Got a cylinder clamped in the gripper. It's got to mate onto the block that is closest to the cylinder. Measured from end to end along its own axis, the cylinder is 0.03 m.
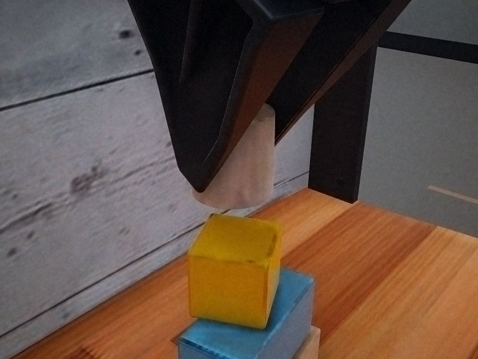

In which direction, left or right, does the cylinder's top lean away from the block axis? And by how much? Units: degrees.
left, 1.5°
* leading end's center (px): (232, 191)
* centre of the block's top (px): (236, 236)
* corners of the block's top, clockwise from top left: (210, 211), (282, 221), (268, 265), (186, 252)
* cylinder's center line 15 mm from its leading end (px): (231, 152)
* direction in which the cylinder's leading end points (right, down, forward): [0.01, 0.91, 0.42]
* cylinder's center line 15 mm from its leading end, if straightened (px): (232, 152)
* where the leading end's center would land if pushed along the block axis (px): (231, 233)
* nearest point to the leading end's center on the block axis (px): (237, 193)
